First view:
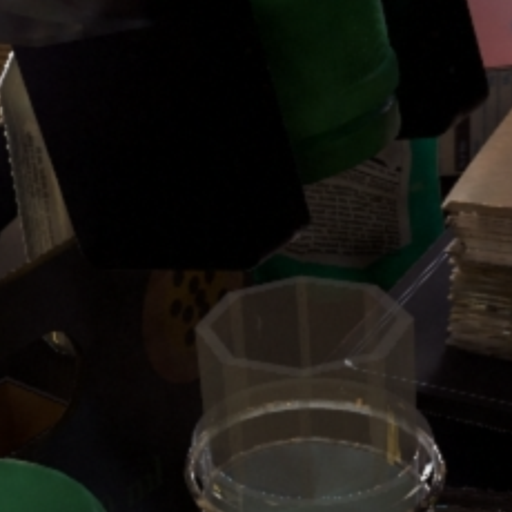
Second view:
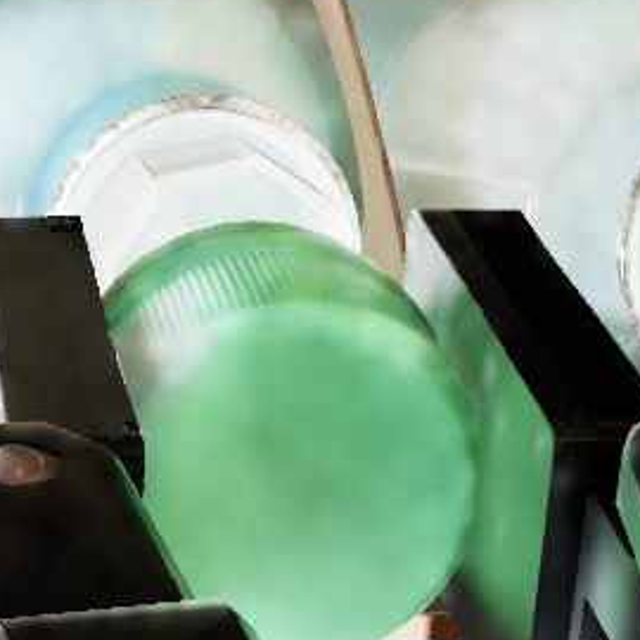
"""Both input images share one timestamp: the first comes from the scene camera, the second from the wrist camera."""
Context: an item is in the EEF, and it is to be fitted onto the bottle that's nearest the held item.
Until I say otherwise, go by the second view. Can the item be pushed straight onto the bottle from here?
Not yet. Tilt the item's tail end 8° up in the image, pivoting on its leading end. Shift the item 4 mm up in the image. Then push it straight on.
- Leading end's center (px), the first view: [265, 152]
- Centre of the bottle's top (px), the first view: [300, 323]
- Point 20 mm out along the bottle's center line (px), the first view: [289, 140]
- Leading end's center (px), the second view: [241, 392]
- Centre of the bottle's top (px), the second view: [229, 292]
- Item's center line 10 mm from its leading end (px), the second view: [266, 445]
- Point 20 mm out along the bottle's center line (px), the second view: [269, 344]
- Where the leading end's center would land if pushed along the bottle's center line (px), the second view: [209, 342]
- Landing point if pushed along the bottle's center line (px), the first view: [276, 308]

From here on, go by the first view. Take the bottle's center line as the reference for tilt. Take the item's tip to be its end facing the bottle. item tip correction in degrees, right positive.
-7

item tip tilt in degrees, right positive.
7
